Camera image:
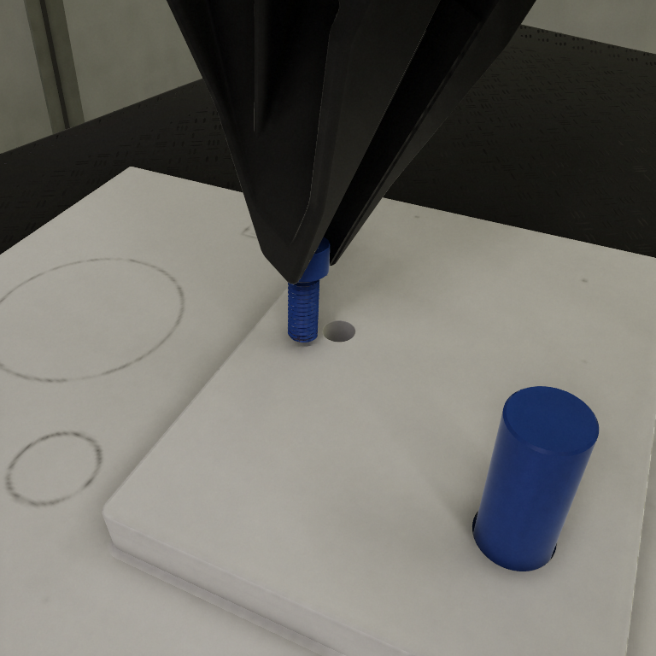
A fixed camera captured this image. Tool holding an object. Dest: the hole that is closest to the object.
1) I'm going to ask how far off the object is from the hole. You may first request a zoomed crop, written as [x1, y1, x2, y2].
[230, 240, 380, 390]
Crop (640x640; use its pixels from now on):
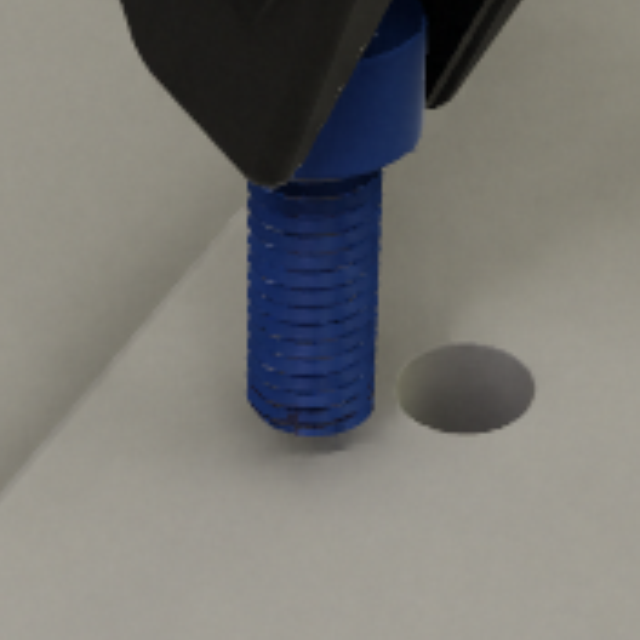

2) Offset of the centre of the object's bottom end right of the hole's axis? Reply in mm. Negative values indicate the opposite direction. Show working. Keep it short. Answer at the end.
Bottom at (310, 400), hole at (464, 386)
Gap along the axis ≈ 2.1 mm
Pushed straight in, it lands at (311, 424)
Its miss has a component of 154.1 px left
Scale that way ≈ 15.37 px/mm
Offset = 154.1 / 15.37 = 10.0 mm
Final answer: -10.0

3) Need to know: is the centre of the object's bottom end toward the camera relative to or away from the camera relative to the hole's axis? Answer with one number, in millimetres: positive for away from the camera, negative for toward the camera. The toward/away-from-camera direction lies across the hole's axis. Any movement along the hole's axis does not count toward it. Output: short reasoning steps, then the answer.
Bottom at (310, 400), hole at (464, 386)
Gap along the axis ≈ 2.1 mm
Pushed straight in, it lands at (311, 424)
Its miss has a component of 35.6 px toward the camera
Scale that way ≈ 10.08 px/mm
Offset = 35.6 / 10.08 = 3.5 mm
Final answer: -3.5

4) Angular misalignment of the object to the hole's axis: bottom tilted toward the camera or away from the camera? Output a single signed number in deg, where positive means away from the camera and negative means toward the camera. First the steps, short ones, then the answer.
Bottom at (310, 400)
10 mm back along its center line: (311, 269)
If it were straight, that would be at (305, 278)
The difference has a component of 9.3 px away from the camera
At about 10.02 px/mm, that's 9.3 / 10.02 = 0.9 mm
Its back end leans asin(0.9 / 10) = 5° that way, so its bottom points toward the camera
Final answer: -5
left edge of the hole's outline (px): (395, 387)
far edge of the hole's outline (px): (462, 342)
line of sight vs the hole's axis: 49°
